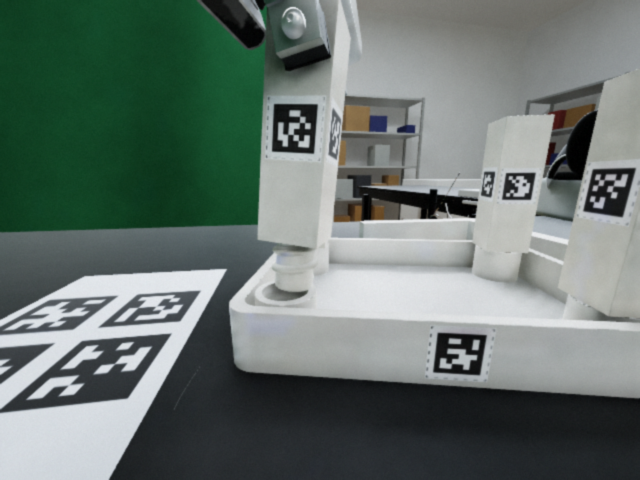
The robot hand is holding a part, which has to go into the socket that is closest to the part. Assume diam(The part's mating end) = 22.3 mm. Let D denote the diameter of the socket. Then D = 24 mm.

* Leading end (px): (293, 285)
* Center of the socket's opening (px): (285, 290)
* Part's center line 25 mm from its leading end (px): (296, 240)
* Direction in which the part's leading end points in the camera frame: [-0.09, 0.98, 0.20]
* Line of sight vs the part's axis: 68°
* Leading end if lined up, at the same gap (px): (285, 287)
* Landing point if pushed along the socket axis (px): (293, 287)
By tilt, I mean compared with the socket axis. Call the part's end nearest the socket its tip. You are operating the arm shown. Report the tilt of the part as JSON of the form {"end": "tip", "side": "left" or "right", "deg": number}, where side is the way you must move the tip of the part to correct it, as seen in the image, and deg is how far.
{"end": "tip", "side": "right", "deg": 5}
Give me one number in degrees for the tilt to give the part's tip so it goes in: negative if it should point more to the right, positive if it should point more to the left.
-5°
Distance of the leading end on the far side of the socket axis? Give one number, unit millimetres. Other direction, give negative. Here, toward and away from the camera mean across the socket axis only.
+2.7
